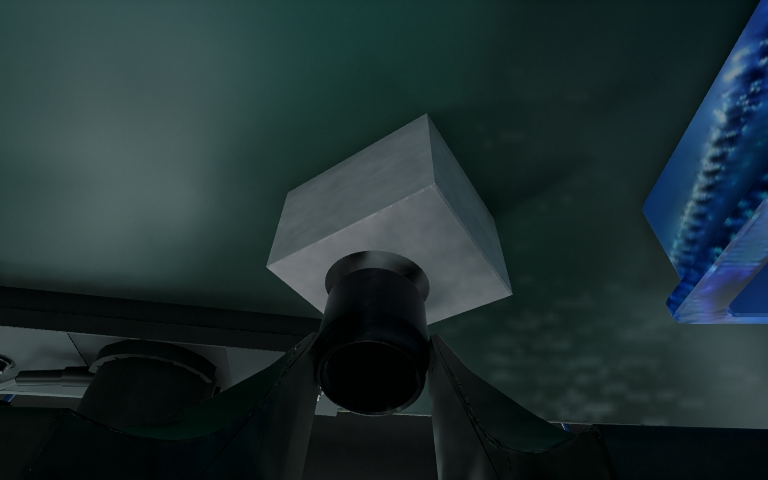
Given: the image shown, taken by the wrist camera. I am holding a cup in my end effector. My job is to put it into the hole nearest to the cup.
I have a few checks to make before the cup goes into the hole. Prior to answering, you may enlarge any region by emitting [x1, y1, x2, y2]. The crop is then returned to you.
[220, 210, 450, 440]
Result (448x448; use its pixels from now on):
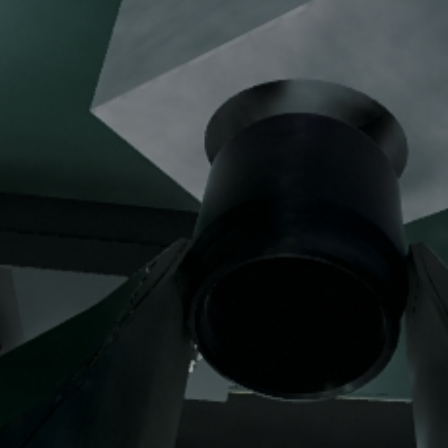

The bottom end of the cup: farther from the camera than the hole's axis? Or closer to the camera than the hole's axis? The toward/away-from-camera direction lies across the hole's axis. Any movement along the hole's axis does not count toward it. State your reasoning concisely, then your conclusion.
Leading end at (304, 192), hole at (306, 151)
Gap along the axis ≈ 5.4 mm
Pushed straight in, it lands at (305, 170)
Its miss has a component of 18.8 px farther from the camera
Scale that way ≈ 3.23 px/mm
Offset = 18.8 / 3.23 = 5.8 mm
Final answer: farther

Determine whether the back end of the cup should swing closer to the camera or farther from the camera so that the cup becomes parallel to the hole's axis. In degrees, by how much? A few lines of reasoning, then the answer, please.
Leading end at (304, 192)
30 mm back along its center line: (297, 304)
If it were straight, that would be at (298, 334)
The difference has a component of 24.4 px closer to the camera
At about 3.05 px/mm, that's 24.4 / 3.05 = 8.0 mm
Its back end leans asin(8.0 / 30) = 15° that way, so its leading end points farther from the camera
Final answer: 15 degrees farther

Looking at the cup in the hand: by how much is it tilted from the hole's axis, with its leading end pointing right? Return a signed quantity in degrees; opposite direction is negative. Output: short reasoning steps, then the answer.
Leading end at (304, 192)
30 mm back along its center line: (297, 304)
If it were straight, that would be at (298, 334)
The difference has a component of 2.3 px left
At about 5.99 px/mm, that's 2.3 / 5.99 = 0.4 mm
Its back end leans asin(0.4 / 30) = 1° that way, so its leading end points right
Final answer: 1
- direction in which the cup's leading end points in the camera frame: [0.02, -0.47, 0.88]
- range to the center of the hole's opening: 16.6 cm
